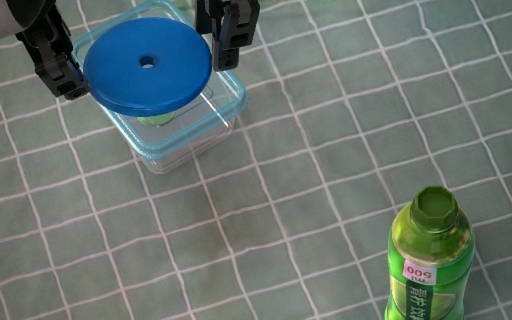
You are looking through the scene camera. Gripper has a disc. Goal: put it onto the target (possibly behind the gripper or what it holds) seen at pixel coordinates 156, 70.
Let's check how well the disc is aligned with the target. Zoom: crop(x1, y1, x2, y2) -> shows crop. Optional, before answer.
crop(20, 0, 320, 300)
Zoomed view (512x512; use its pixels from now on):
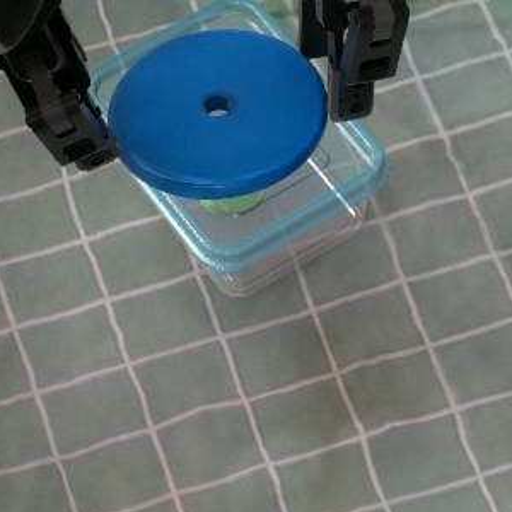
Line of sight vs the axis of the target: 36°

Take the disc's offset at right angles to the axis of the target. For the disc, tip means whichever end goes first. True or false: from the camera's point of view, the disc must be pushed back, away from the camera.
True
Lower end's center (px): x=218, y=120
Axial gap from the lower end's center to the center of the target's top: 8.4 mm

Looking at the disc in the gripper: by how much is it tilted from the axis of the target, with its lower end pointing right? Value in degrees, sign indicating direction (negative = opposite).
1

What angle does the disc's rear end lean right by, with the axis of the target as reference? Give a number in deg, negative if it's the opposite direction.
-1
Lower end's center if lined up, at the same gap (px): x=231, y=111
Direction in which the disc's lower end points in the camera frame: [0.06, 0.64, 0.76]
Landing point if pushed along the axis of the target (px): x=220, y=130
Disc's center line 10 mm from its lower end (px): x=217, y=106

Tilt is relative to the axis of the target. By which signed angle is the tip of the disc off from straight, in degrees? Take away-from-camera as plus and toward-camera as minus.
-7°

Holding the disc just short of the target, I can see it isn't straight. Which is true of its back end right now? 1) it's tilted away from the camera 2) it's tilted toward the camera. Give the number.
1
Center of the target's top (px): x=232, y=120
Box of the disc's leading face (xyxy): [111, 42, 326, 201]
